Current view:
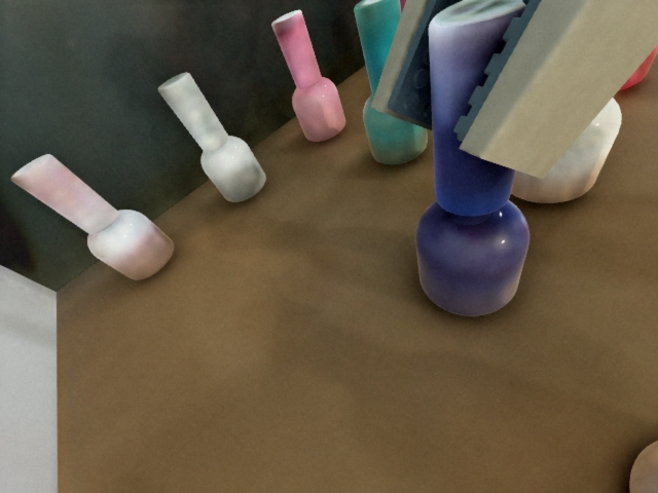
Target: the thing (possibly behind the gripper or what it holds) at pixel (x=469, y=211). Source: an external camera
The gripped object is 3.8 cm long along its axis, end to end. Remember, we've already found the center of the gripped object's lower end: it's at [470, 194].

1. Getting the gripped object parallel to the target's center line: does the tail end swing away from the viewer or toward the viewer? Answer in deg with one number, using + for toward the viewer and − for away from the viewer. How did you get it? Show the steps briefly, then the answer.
If it were straight, the gripped object would be seen about 48° from end-on
It's seen about 49° from end-on
Its tail end leans 49 - 48 = 1° away from the viewer, so its leading end points toward the viewer
=> 1
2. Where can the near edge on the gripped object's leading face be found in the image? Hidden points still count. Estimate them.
[469, 218]
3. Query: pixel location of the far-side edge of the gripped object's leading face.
[472, 173]
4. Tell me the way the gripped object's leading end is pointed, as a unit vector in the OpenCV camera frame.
[0.30, 0.63, 0.71]
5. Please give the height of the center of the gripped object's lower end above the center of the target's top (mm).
5.4 mm
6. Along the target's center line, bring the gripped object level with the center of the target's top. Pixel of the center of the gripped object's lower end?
[469, 209]
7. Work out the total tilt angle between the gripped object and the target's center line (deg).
1°
